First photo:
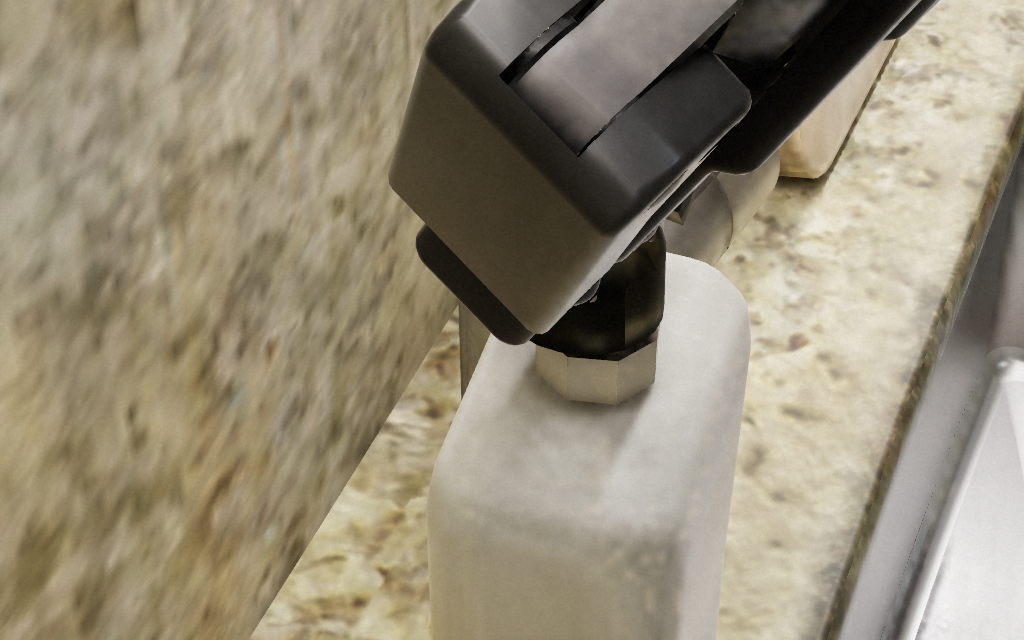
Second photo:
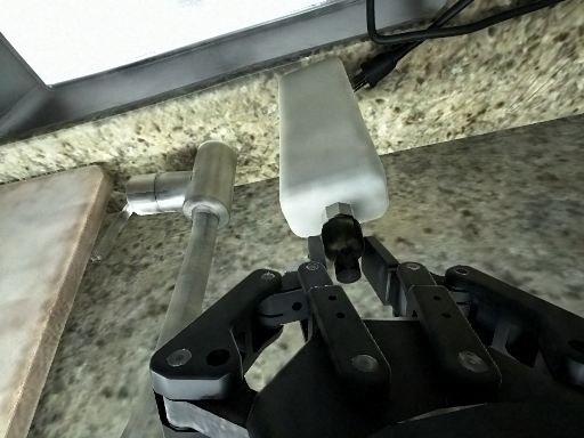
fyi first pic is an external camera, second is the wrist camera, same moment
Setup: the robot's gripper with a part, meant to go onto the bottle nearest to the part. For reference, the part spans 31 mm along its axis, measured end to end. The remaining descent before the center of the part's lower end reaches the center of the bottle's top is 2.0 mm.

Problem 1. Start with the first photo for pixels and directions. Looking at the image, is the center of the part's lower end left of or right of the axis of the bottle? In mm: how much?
left, 2.9 mm
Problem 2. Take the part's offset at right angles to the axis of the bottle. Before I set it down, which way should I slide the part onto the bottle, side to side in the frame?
Right
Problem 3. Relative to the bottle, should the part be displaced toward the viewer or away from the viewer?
Toward the viewer
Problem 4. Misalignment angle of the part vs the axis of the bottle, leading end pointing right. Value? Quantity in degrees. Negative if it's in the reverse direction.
1
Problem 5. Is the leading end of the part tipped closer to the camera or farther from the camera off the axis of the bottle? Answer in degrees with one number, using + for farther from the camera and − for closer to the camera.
-1
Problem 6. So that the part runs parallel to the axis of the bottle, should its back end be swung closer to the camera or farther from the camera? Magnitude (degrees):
closer, 1°
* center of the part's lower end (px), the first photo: (580, 303)
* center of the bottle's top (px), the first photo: (598, 317)
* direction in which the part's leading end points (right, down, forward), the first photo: [0.02, 0.75, 0.66]
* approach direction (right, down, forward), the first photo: [0.00, 0.74, 0.68]
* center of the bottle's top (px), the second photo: (339, 225)
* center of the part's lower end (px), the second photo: (341, 230)
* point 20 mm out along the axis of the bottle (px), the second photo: (344, 253)
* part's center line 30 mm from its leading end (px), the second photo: (348, 276)
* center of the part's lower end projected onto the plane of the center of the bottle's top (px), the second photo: (340, 228)
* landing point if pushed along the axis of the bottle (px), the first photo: (579, 313)
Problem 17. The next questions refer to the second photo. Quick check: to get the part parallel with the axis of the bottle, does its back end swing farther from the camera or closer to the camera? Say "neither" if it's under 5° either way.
neither
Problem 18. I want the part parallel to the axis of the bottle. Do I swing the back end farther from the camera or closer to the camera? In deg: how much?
closer, 1°
